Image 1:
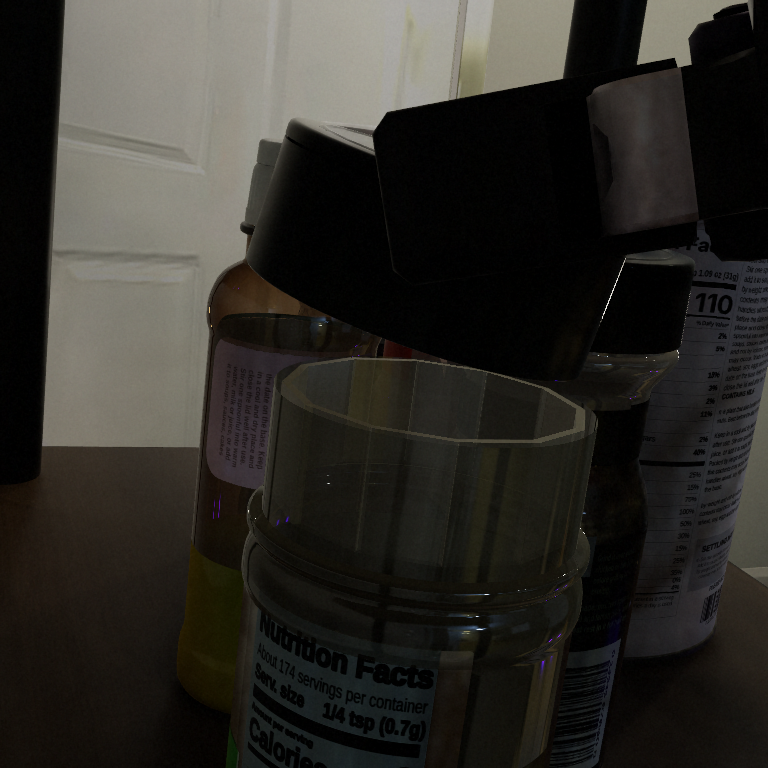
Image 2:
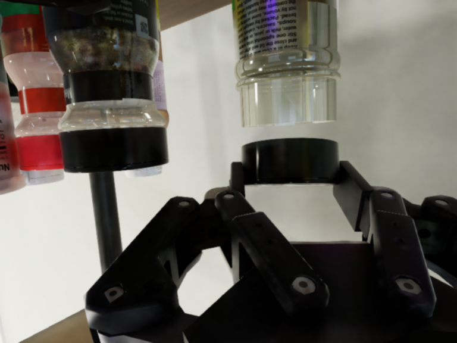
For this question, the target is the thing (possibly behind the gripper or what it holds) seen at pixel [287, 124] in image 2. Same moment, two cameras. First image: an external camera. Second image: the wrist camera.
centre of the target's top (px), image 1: [435, 395]
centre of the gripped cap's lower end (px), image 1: [414, 312]
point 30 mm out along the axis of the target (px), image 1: [461, 204]
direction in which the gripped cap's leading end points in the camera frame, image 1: [-0.33, 0.91, 0.24]
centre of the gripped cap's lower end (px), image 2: [288, 146]
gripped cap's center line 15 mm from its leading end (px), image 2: [288, 173]
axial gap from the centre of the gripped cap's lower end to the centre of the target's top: 13 mm
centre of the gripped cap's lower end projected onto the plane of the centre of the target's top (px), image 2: [287, 124]
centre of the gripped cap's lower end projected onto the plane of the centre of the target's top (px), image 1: [403, 390]

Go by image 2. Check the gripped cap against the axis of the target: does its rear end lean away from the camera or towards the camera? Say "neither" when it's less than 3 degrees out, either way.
towards

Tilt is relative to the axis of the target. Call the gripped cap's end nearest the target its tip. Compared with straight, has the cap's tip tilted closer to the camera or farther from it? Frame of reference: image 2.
Farther from the camera.

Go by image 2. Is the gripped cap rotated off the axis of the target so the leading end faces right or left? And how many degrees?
right, 0.6 degrees

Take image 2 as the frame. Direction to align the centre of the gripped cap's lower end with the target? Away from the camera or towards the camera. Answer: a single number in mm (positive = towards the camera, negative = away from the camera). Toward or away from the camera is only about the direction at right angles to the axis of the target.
5

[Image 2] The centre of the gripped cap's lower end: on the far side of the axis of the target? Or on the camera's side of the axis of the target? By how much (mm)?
far side, 5 mm

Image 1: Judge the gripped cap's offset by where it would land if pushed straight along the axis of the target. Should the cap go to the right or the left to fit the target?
It should go to the right.

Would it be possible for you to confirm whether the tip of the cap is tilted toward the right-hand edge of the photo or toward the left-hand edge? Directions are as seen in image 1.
It is tilted toward the left-hand edge.
